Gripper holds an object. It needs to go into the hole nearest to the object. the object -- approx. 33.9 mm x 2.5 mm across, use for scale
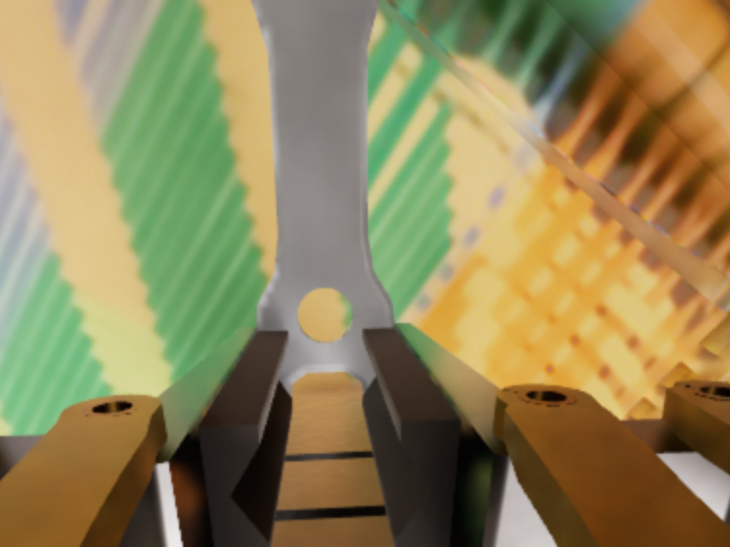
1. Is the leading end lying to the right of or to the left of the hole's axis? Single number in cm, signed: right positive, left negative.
+0.03

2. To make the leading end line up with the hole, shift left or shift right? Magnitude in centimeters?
left, 0.03 cm

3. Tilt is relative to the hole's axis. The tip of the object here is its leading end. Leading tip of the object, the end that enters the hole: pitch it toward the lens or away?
Toward the lens

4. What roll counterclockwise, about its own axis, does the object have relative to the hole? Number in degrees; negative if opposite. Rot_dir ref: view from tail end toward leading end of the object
-2

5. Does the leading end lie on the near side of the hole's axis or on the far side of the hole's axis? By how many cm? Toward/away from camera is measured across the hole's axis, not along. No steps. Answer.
near side, 0.02 cm

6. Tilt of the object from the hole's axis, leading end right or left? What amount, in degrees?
left, 1°

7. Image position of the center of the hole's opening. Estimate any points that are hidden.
(331, 512)

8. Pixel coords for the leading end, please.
(327, 409)

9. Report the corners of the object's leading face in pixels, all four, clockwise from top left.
(275, 408), (381, 405), (382, 409), (274, 412)

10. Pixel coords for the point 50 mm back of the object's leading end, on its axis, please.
(321, 196)

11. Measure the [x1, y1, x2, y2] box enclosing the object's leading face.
[274, 405, 382, 412]

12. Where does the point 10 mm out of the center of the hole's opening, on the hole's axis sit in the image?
(329, 482)

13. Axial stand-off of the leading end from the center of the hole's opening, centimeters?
3.20 cm

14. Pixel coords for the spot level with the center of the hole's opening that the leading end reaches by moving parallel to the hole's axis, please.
(332, 513)

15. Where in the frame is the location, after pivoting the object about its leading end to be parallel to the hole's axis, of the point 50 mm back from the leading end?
(318, 196)
